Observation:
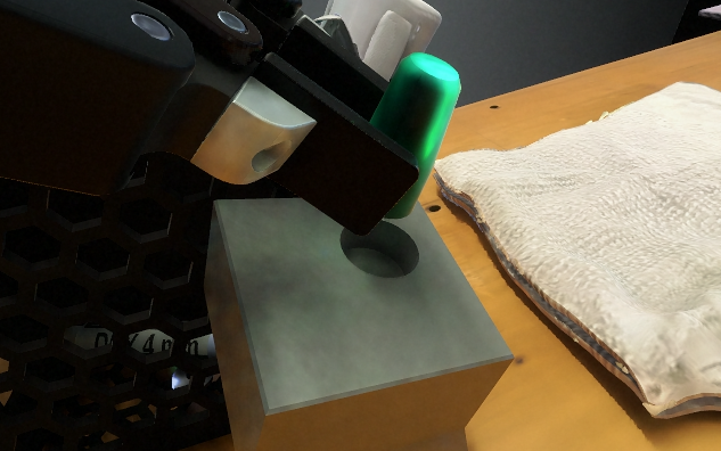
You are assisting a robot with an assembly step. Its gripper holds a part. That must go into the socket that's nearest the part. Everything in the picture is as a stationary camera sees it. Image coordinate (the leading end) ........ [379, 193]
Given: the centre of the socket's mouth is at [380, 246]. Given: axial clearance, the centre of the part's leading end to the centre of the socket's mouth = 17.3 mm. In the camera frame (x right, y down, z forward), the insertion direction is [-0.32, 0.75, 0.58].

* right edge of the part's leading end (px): [413, 208]
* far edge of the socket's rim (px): [388, 222]
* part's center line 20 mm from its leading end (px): [411, 125]
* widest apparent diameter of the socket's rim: 83 px
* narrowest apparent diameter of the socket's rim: 55 px
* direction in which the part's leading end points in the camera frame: [-0.39, 0.73, 0.56]
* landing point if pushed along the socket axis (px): [361, 244]

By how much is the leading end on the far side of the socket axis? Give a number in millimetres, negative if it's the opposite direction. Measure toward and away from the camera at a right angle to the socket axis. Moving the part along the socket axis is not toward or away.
-1.7

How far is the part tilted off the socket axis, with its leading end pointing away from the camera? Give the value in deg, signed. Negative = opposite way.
-1

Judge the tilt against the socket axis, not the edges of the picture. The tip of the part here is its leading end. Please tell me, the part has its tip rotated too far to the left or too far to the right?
Too far to the left.
